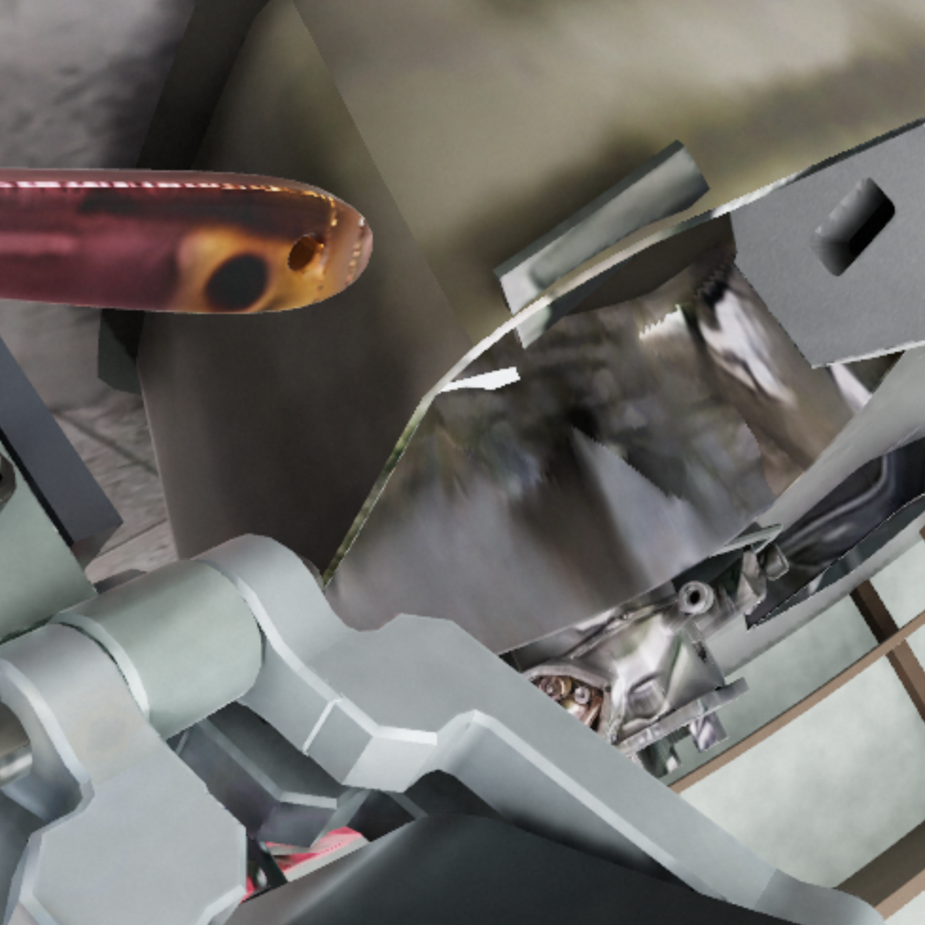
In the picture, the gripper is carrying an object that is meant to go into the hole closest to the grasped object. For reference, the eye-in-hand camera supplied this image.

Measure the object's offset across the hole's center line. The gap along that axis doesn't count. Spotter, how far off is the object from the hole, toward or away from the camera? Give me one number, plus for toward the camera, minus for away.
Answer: -12.3 mm

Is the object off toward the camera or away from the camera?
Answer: away from the camera

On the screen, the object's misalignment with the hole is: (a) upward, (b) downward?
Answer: (b) downward

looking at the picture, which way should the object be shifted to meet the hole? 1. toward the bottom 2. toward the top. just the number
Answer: 2

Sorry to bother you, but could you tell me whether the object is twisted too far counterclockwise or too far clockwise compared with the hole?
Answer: Counterclockwise

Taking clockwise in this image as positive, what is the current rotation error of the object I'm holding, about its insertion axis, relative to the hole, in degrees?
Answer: -23°
